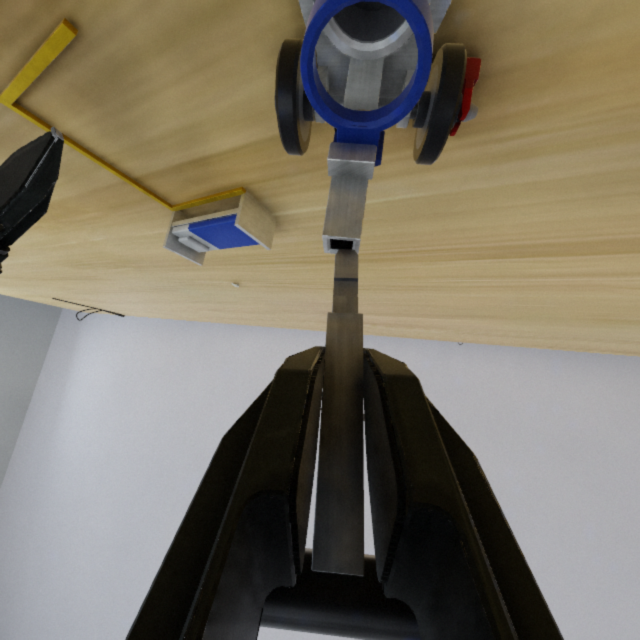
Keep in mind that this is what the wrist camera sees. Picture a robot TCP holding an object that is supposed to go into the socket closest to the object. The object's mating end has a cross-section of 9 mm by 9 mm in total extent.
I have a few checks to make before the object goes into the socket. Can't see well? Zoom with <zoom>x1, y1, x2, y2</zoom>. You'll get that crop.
<zoom>290, 220, 420, 350</zoom>
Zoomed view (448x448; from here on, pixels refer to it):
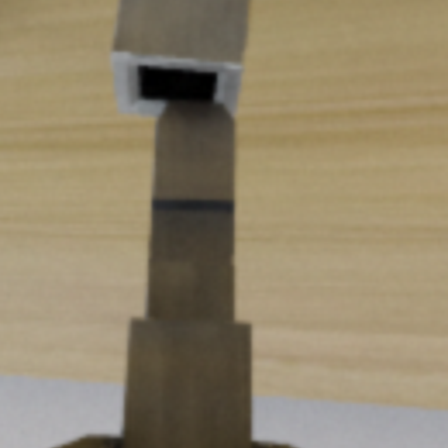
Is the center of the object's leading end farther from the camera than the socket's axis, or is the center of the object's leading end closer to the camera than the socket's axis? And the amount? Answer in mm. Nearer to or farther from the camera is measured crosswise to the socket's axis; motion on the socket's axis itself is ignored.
0.1 mm farther
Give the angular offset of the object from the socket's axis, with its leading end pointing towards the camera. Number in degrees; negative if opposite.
-15
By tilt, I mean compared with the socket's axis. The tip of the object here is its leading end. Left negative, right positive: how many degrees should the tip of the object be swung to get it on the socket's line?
5°
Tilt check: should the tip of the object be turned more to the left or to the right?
right
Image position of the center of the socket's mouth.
[175, 92]
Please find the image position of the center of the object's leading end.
[194, 118]
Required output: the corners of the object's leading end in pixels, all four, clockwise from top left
[164, 96], [227, 97], [223, 138], [163, 137]
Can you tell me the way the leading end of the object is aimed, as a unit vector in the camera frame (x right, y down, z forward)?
[0.07, -0.89, 0.45]
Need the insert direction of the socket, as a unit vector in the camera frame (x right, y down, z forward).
[0.15, -0.97, 0.19]
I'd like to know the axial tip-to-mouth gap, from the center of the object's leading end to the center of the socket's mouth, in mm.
2.9
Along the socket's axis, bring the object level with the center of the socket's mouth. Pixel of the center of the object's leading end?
[198, 95]
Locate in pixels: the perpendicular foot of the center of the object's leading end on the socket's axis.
[172, 114]
